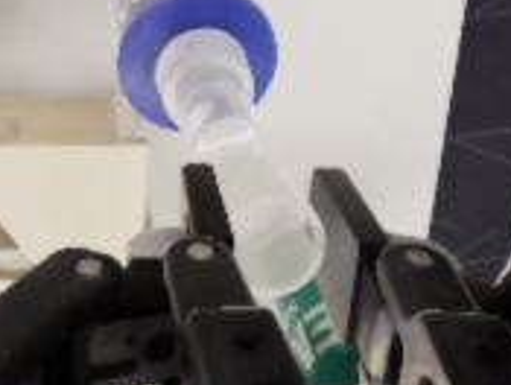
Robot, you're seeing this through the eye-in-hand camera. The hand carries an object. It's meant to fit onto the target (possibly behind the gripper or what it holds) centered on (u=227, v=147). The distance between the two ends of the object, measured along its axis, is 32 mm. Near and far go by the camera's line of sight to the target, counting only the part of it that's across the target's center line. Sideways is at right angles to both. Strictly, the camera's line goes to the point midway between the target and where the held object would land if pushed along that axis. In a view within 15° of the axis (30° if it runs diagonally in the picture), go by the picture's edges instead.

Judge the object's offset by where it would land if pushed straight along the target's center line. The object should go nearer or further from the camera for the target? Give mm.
Nearer, 8.3 mm.

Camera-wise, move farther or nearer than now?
Nearer

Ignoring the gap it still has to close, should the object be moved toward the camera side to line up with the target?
Yes

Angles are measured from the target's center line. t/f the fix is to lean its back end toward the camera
false
